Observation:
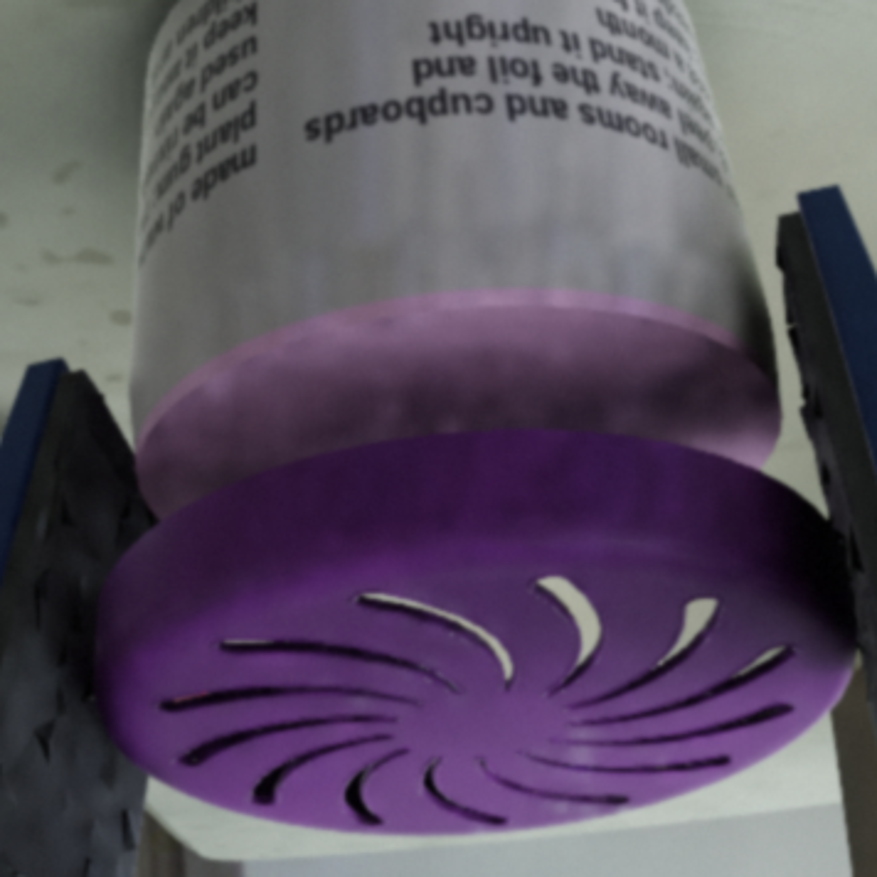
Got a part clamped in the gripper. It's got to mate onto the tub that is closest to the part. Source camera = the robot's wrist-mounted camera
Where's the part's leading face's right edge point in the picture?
[841, 599]
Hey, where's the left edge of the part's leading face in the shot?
[108, 659]
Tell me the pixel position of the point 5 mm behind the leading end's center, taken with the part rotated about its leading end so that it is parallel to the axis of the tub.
[479, 691]
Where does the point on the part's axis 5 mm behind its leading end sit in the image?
[478, 689]
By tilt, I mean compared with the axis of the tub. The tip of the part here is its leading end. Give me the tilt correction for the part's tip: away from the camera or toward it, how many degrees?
Toward the camera, 7°
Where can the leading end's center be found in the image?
[474, 634]
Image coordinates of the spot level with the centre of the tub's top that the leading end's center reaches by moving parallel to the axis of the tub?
[458, 469]
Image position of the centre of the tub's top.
[462, 471]
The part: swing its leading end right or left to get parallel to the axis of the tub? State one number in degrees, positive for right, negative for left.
-1
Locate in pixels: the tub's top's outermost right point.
[781, 438]
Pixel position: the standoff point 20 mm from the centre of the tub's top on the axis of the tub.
[484, 691]
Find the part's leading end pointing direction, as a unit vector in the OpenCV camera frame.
[-0.05, -0.82, 0.57]
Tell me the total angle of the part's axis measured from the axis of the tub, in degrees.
7
